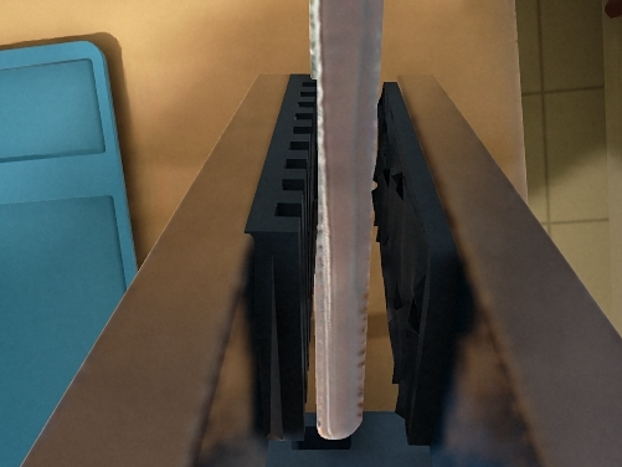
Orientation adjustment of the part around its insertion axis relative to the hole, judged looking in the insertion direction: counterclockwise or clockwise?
clockwise

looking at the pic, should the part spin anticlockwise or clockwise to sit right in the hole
clockwise

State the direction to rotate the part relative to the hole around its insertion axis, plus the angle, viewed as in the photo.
clockwise, 14°

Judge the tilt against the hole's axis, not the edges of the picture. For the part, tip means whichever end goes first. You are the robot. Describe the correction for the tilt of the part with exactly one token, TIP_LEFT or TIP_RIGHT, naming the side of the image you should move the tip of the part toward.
TIP_RIGHT

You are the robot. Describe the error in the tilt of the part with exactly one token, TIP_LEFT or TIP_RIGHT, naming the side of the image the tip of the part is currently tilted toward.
TIP_LEFT

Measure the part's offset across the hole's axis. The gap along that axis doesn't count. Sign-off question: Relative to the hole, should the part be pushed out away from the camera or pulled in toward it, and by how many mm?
Out away from the camera, 0.8 mm

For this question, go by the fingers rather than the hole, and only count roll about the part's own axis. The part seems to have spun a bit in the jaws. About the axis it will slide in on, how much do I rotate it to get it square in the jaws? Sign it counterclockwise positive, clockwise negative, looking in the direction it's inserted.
-12°

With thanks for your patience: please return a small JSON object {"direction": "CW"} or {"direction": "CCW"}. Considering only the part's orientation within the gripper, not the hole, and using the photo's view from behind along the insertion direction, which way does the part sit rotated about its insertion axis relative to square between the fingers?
{"direction": "CCW"}

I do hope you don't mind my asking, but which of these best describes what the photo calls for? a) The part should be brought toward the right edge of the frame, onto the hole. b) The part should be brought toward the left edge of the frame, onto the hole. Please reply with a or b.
b

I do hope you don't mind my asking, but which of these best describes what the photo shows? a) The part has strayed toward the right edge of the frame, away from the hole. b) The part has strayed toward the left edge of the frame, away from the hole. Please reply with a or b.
a

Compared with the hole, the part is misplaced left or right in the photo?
Right
